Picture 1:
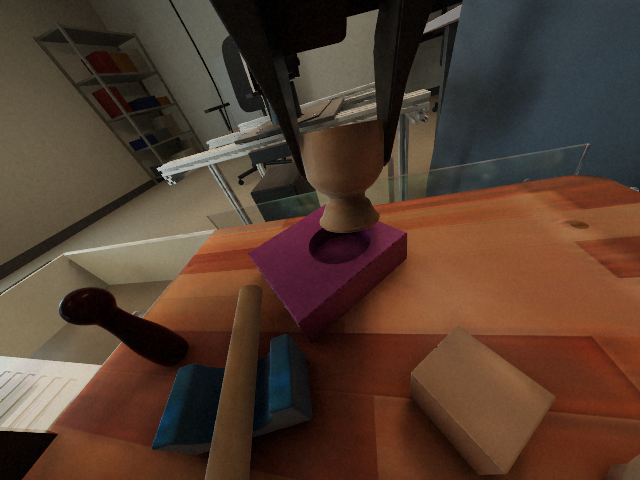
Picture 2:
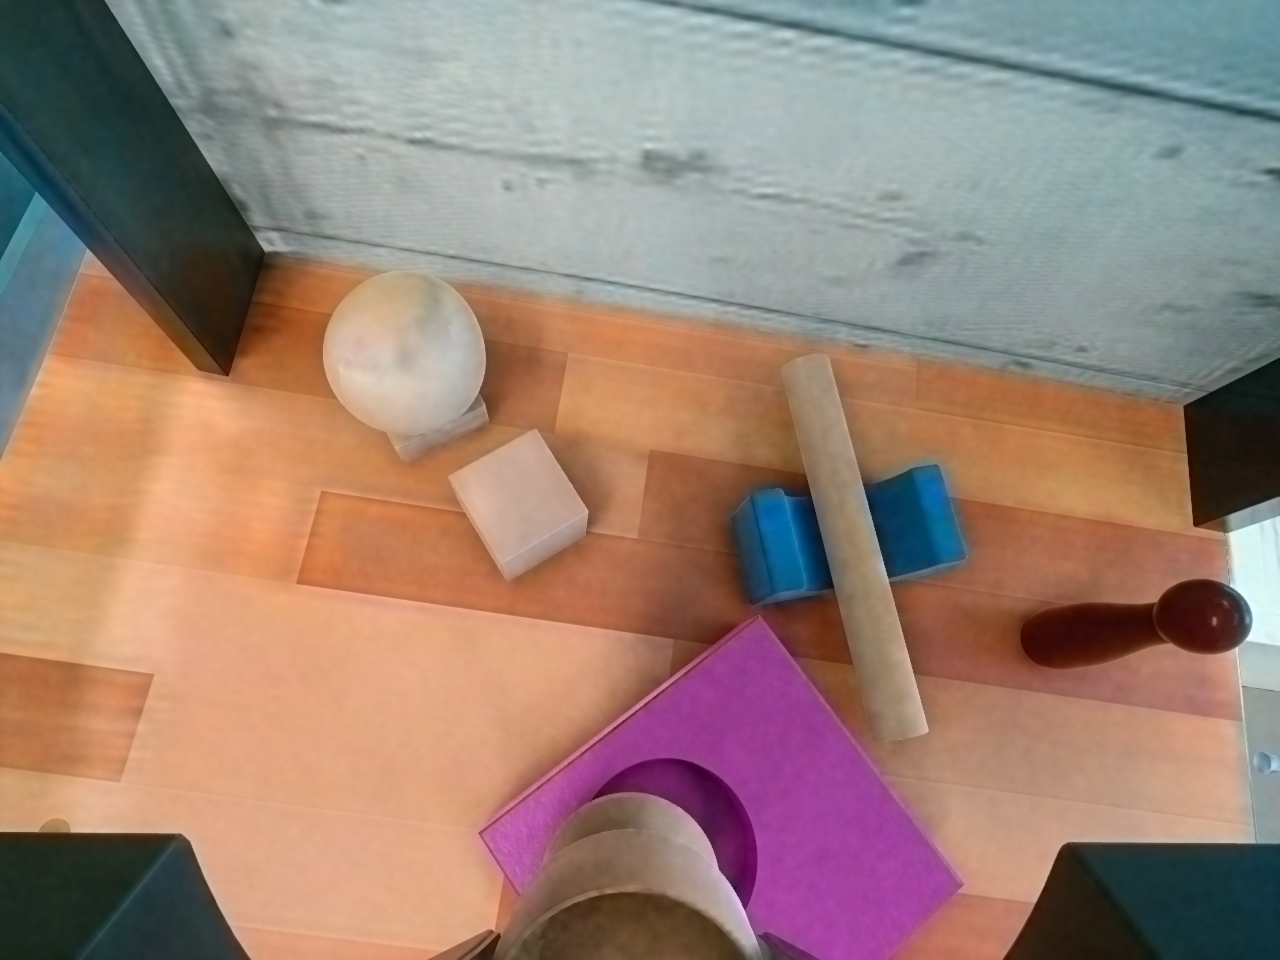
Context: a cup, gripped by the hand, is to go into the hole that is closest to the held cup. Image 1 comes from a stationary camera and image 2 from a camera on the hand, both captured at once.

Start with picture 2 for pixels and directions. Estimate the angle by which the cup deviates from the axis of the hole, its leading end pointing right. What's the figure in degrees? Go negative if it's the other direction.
5

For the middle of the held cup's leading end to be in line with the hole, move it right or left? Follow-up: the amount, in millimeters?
10 mm right

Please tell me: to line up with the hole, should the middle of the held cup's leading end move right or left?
Right

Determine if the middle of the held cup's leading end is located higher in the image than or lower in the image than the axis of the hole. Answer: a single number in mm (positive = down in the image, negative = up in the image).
3

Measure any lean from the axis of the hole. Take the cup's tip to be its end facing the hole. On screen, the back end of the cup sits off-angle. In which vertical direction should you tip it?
Up
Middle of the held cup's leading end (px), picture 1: (349, 220)
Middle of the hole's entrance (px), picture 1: (338, 240)
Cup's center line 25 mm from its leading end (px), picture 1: (345, 184)
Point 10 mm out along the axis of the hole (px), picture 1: (336, 230)
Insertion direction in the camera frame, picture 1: [0.26, 0.74, 0.62]
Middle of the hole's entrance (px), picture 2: (666, 856)
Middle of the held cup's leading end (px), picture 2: (629, 881)
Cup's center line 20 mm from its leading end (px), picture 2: (629, 923)
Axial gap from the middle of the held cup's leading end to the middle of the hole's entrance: 14 mm
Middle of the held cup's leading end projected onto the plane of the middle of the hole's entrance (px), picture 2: (625, 869)
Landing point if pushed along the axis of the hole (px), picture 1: (352, 235)
